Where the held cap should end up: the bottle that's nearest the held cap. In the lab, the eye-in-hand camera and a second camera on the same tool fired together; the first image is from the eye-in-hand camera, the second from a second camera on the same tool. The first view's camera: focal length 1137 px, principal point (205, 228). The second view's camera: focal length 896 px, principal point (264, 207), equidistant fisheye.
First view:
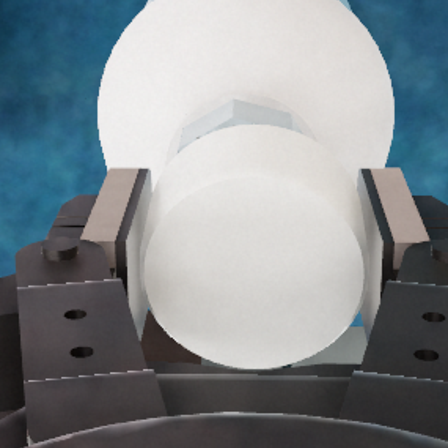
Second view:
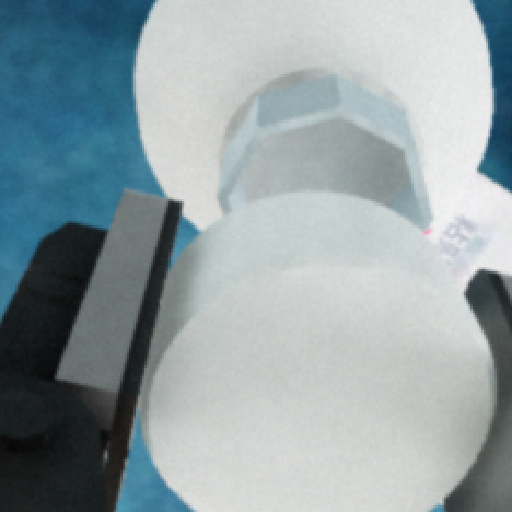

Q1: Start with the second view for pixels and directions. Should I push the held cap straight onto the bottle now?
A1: Not yet. Tilt the held cap's tail end 3° to the left and 6° further from the camera, pivoting on its leading end. Shift the held cap 3.2 mm to the right and 3.1 mm nearer to the camera. Then slide it straight on.
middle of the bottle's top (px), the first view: (243, 194)
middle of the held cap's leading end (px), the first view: (255, 224)
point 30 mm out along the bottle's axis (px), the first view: (242, 254)
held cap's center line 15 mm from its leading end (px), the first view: (253, 268)
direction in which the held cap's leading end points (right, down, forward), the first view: [0.06, -0.46, 0.89]
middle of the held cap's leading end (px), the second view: (309, 338)
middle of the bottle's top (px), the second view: (326, 208)
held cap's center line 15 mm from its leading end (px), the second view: (319, 410)
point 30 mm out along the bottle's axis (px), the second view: (337, 331)
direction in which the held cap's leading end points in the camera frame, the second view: [-0.03, -0.35, 0.93]
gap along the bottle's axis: 26.5 mm
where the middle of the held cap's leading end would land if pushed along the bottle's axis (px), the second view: (304, 230)
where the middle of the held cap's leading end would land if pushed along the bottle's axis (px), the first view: (254, 174)
